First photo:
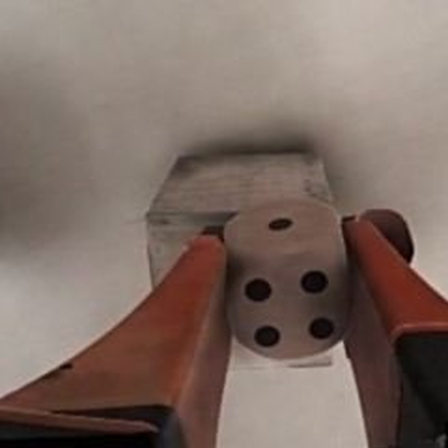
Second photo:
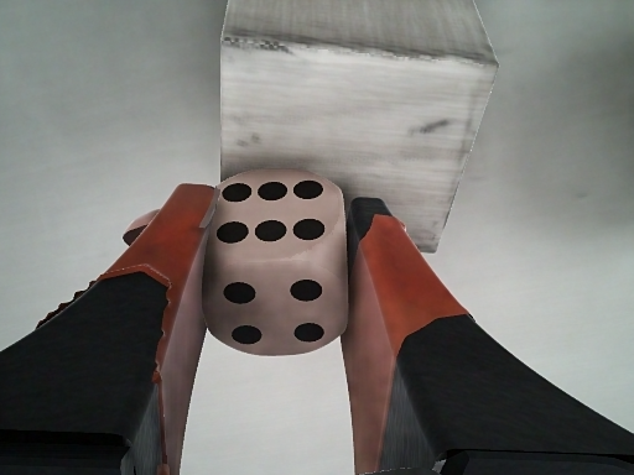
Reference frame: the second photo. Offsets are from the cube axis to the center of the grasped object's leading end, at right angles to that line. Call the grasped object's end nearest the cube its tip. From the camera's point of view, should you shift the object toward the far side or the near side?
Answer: The near side

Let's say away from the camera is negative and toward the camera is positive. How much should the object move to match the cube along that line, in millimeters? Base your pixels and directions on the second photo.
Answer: +13.4 mm

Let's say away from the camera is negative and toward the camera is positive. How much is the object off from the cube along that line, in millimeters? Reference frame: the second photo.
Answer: -13.4 mm

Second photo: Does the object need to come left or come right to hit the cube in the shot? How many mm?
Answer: Right, 13.2 mm

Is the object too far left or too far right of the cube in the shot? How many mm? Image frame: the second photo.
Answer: Left, 13.2 mm

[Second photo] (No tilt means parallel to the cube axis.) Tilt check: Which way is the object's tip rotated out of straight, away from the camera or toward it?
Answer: The tip is rotated 2° away from the camera.

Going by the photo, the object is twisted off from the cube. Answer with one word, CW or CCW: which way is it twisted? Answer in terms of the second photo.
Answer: CCW
